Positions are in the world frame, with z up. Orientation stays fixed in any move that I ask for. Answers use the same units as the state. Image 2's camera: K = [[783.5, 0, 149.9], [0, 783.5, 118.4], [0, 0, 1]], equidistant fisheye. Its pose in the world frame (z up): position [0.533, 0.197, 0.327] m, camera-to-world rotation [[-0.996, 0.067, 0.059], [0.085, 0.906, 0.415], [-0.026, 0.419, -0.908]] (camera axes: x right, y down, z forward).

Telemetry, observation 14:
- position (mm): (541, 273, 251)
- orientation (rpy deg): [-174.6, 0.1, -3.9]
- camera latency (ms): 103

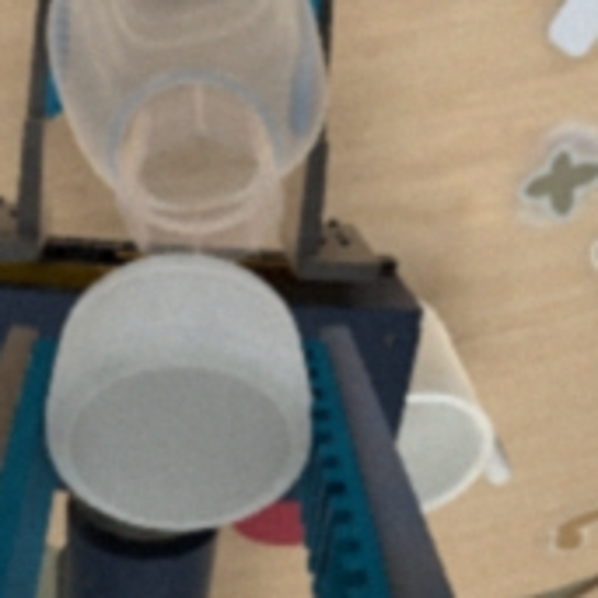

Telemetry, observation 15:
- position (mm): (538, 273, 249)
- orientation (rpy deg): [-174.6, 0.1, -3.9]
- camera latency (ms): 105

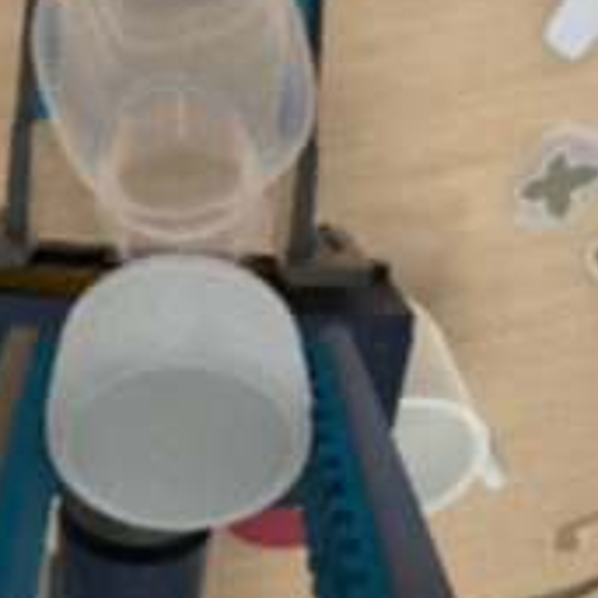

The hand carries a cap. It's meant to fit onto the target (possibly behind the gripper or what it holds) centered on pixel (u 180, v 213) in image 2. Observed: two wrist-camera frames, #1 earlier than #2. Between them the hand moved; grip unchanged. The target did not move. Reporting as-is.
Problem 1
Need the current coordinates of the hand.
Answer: (538, 273, 249)
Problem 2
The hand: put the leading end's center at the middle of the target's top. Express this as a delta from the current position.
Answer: (-1, -7, -24)
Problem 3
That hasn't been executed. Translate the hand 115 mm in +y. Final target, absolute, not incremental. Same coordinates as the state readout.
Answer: (538, 388, 249)
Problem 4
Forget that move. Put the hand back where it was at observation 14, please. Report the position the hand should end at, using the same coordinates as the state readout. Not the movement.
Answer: (541, 273, 251)
